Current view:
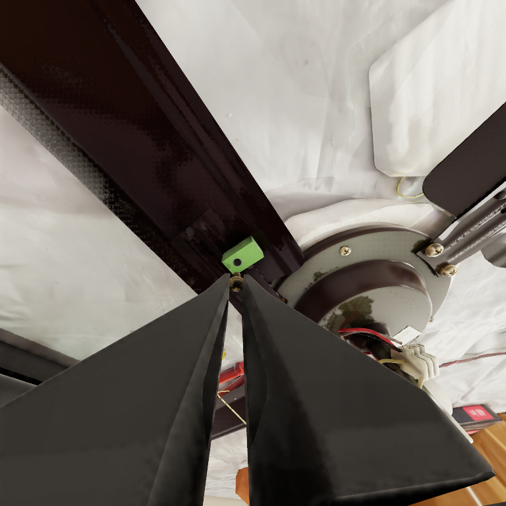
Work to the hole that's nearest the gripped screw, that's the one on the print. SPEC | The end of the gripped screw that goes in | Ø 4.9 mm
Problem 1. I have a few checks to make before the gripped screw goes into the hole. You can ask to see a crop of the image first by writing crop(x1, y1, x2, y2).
crop(180, 250, 280, 350)
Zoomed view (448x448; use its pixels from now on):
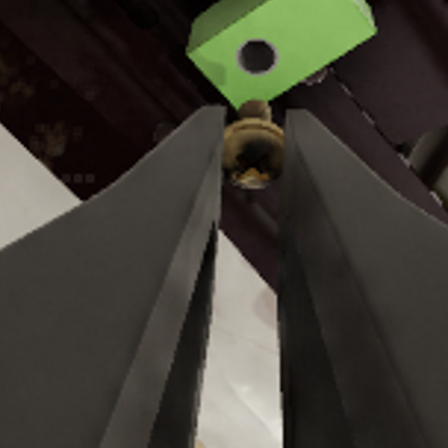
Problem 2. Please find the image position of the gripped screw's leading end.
(254, 110)
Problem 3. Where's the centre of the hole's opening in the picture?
(257, 57)
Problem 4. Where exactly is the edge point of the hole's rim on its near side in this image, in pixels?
(258, 40)
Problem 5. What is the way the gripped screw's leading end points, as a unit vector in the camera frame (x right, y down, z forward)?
[-0.07, -0.45, 0.89]
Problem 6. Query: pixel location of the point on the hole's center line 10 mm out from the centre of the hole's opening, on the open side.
(255, 92)
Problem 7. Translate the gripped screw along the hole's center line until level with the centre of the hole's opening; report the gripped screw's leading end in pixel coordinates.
(256, 86)
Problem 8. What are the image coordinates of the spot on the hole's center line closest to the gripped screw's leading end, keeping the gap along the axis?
(256, 80)
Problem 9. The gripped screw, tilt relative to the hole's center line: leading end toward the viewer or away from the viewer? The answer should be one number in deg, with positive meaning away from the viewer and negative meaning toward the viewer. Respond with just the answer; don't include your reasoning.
-1
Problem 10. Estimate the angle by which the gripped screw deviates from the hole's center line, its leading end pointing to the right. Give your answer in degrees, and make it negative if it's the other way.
0
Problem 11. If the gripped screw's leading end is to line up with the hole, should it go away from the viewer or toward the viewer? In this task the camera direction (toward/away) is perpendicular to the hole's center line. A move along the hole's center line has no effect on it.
Toward
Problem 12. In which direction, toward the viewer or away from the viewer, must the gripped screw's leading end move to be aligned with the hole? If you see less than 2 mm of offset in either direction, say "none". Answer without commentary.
Toward
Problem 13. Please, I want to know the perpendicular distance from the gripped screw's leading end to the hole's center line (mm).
5.3 mm
